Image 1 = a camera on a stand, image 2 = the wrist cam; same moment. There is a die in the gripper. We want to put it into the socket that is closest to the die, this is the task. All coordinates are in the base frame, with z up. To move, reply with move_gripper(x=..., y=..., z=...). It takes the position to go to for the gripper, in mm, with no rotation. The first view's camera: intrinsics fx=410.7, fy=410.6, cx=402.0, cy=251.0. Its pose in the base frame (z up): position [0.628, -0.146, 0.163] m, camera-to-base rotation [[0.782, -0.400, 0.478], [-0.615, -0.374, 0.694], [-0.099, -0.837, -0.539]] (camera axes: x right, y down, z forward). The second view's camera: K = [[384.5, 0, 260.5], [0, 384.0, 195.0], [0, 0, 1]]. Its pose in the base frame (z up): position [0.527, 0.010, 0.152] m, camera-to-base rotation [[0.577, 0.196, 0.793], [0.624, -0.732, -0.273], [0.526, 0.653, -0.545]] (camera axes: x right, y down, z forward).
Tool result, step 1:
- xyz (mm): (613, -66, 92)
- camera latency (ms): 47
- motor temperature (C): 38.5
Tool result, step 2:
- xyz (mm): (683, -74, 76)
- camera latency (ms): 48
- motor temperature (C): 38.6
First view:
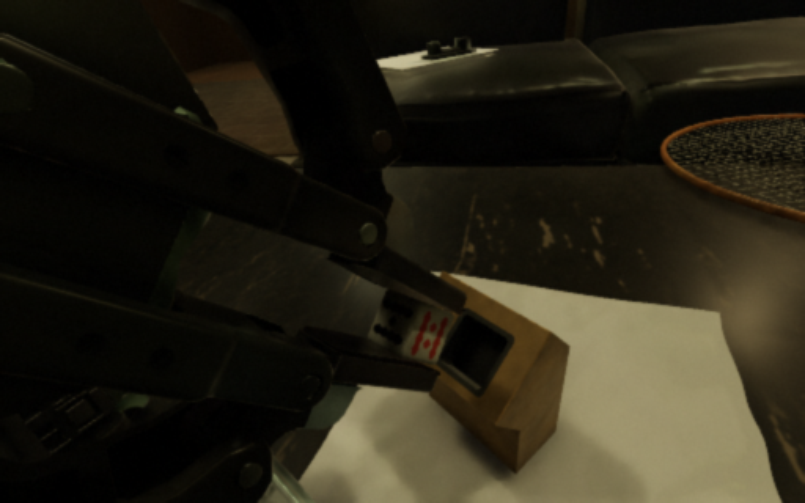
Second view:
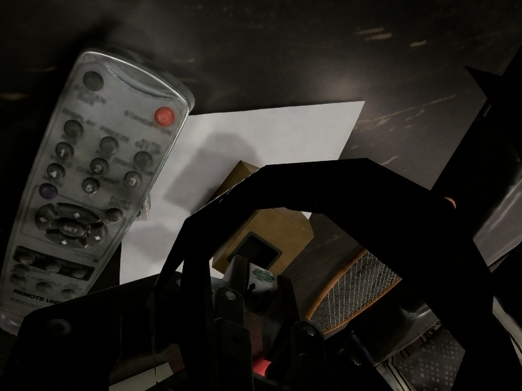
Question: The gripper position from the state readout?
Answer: (683, -74, 76)

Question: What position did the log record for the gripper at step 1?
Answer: (613, -66, 92)

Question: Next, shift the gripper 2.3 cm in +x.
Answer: move_gripper(x=706, y=-74, z=76)

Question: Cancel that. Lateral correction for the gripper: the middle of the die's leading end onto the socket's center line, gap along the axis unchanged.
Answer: move_gripper(x=684, y=-75, z=77)
